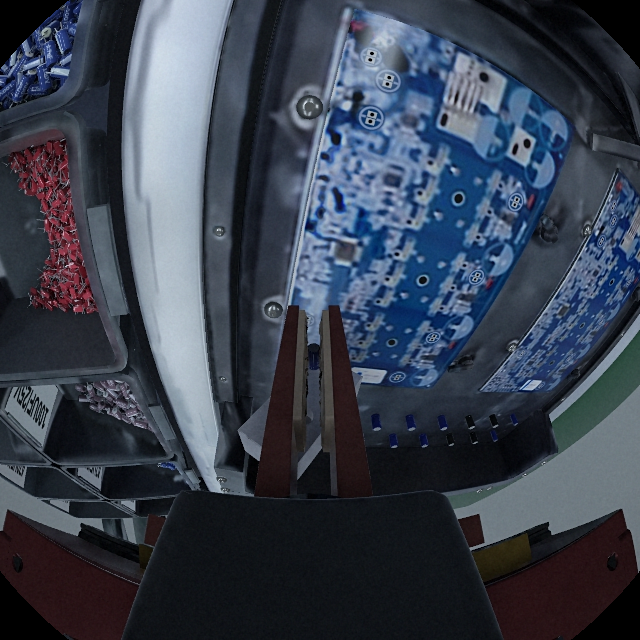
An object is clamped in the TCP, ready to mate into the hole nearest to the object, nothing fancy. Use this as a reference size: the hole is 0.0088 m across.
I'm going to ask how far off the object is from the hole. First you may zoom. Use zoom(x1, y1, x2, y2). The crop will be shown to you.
zoom(230, 320, 370, 460)
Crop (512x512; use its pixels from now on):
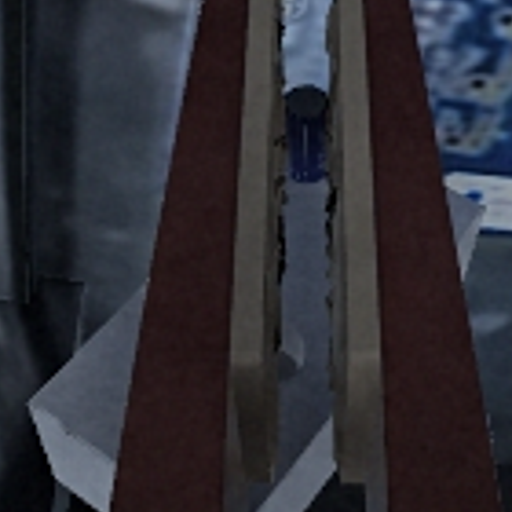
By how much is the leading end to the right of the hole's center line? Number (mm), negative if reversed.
2.9
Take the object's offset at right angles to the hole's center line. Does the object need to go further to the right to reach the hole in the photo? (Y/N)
N
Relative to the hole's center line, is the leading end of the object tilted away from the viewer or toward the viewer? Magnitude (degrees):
4.9° away
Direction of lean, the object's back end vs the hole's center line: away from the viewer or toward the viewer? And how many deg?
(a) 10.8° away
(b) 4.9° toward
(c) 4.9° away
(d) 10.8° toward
b
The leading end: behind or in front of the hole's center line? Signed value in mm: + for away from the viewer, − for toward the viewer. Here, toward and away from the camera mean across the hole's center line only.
10.7
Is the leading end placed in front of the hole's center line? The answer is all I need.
no
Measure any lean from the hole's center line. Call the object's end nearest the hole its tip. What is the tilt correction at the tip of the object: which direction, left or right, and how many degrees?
Left, 4.0°
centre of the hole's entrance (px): [265, 350]
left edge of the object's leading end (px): [283, 166]
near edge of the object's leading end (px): [306, 187]
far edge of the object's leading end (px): [308, 148]
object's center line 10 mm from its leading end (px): [306, 107]
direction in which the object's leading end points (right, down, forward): [0.00, 0.70, 0.71]
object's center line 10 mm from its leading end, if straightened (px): [314, 101]
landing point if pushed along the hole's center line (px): [296, 275]
